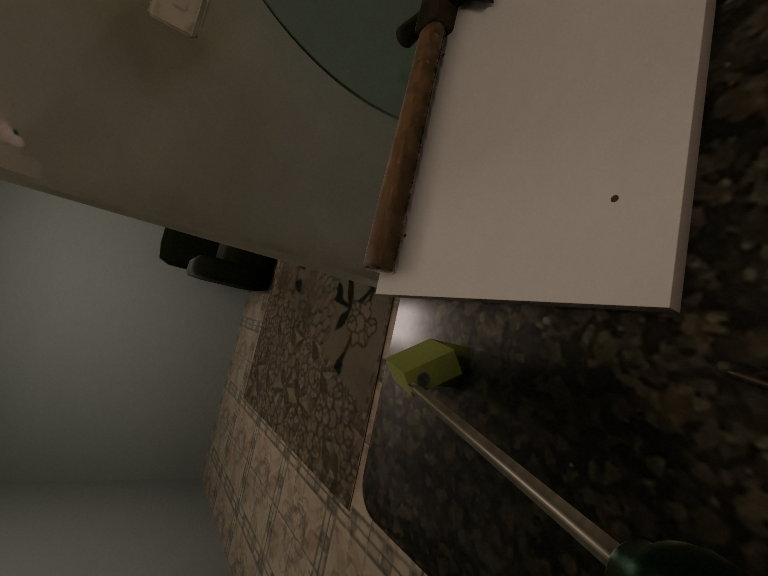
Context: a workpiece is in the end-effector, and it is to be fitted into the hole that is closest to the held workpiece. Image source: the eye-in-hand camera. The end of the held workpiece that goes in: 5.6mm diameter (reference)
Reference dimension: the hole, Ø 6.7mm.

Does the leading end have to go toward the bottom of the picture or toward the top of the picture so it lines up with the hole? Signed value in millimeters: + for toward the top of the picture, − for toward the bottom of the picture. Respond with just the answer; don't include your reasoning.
+2.6
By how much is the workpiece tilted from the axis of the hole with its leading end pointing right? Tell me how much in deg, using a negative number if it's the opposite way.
0
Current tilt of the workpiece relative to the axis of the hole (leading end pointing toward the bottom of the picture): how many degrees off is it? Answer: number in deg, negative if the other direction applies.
+1
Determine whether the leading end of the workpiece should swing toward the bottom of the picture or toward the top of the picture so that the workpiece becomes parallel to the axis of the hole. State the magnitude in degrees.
1 degree up
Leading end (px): (411,385)
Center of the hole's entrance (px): (423,379)
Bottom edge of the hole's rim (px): (423,385)
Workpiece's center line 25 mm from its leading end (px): (427,399)
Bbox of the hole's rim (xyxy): [418, 373, 429, 385]
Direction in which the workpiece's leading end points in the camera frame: [-0.26, -0.03, 0.96]
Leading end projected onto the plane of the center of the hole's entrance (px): (410,384)
